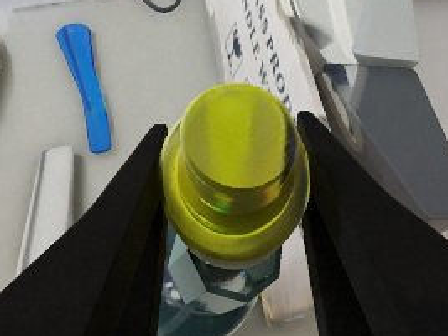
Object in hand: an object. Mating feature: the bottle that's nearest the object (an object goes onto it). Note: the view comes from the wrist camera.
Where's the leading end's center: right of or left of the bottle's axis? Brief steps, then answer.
Leading end at [231, 192], bottle at [237, 241]
Gap along the axis ≈ 10.8 mm
Pushed straight on, it lands at [218, 205]
Its miss has a component of 19.1 px left
Scale that way ≈ 4.1 px/mm
Offset = 19.1 / 4.1 = 4.7 mm
Answer: Left
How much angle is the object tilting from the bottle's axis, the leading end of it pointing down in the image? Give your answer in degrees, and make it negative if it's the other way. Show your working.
Leading end at [231, 192]
30 mm back along its center line: [235, 163]
If it were straight, that would be at [279, 145]
The difference has a component of 21.0 px down in the image
At about 5.78 px/mm, that's 21.0 / 5.78 = 3.6 mm
Its rear end leans asin(3.6 / 30) = 7° that way, so its leading end points up in the image
Answer: -7
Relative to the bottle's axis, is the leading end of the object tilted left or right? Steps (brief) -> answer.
Leading end at [231, 192]
30 mm back along its center line: [235, 163]
If it were straight, that would be at [279, 145]
The difference has a component of 42.5 px left
At about 5.41 px/mm, that's 42.5 / 5.41 = 7.9 mm
Its rear end leans asin(7.9 / 30) = 15° that way, so its leading end points right
Answer: Right
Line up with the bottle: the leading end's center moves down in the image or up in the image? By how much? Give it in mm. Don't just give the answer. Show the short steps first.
Leading end at [231, 192], bottle at [237, 241]
Gap along the axis ≈ 10.8 mm
Pushed straight on, it lands at [218, 205]
Its miss has a component of 34.5 px up in the image
Scale that way ≈ 4.73 px/mm
Offset = 34.5 / 4.73 = 7.3 mm
Answer: 7.3 mm down
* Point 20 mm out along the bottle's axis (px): [266, 220]
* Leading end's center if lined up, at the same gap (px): [252, 231]
